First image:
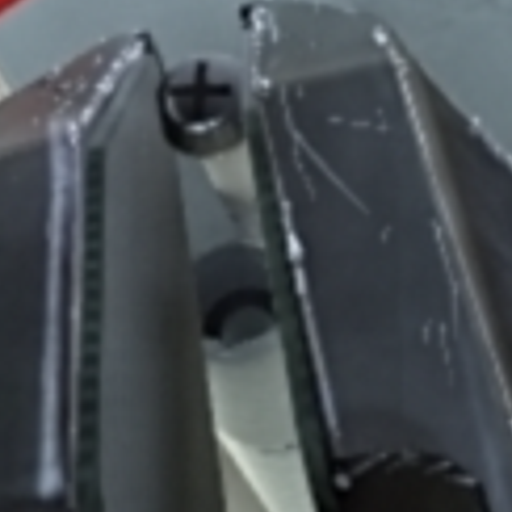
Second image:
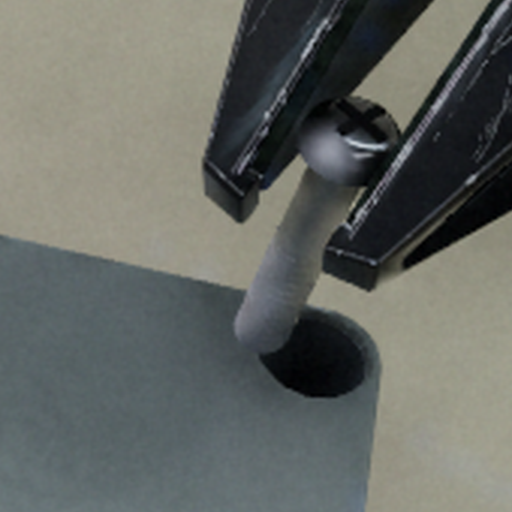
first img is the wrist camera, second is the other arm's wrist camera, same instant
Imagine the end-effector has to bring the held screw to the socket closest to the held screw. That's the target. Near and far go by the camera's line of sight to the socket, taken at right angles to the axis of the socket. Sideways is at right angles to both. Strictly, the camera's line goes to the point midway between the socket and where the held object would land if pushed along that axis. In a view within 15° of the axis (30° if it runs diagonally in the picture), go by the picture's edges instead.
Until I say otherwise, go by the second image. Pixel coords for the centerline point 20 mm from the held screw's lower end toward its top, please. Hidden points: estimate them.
[342, 159]

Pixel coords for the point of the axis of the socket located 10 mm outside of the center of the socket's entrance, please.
[348, 269]

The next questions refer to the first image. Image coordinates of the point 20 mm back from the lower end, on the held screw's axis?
[212, 116]

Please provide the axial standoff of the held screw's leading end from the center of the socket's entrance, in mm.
2 mm

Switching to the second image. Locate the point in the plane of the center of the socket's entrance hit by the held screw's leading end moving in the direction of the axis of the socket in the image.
[250, 357]

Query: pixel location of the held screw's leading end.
[257, 337]

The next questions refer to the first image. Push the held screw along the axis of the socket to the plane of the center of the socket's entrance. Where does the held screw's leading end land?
[269, 238]

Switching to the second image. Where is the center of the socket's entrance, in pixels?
[314, 353]

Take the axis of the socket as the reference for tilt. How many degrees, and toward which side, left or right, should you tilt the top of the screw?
4 degrees, left

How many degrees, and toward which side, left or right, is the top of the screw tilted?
4 degrees, right

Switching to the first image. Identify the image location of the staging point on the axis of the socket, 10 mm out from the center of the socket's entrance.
[213, 238]

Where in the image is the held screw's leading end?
[265, 226]

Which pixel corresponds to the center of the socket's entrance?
[233, 291]

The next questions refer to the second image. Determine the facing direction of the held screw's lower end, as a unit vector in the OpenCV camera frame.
[-0.09, 0.61, 0.79]

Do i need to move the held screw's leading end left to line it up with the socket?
No

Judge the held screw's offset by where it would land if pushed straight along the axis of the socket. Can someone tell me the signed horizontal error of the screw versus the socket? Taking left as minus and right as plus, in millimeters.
-4 mm

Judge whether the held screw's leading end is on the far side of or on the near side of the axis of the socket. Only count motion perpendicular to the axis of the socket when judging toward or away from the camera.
Near side

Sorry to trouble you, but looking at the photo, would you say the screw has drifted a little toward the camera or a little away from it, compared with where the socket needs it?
toward

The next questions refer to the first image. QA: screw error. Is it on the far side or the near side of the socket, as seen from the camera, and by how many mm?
Far side, 3 mm

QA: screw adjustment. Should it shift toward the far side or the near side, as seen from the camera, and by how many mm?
Near side, 3 mm
